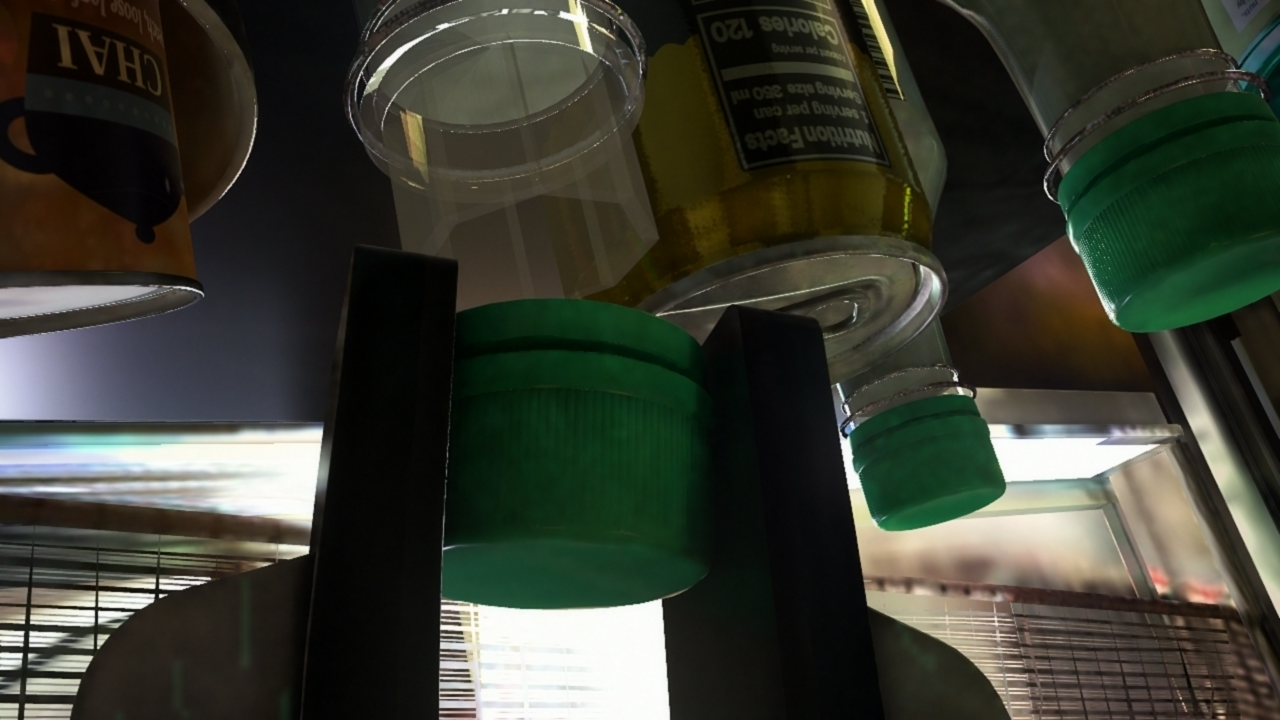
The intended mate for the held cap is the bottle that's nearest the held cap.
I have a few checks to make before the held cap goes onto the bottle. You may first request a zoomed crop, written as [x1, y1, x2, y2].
[320, 80, 880, 640]
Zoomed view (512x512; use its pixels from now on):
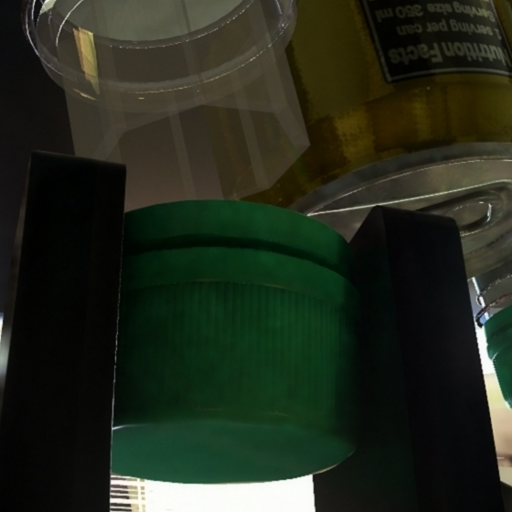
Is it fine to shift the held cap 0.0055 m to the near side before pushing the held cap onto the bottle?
Not yet. Tilt the held cap's back end 12° right, pivoting on its leading end. Then make that move, and push it straight on.
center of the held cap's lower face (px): (218, 261)
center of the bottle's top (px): (197, 160)
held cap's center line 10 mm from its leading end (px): (215, 364)
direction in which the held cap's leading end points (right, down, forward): [-0.01, -0.91, 0.42]
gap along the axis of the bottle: 0.0078 m
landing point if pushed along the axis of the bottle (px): (202, 188)
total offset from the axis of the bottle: 0.0055 m
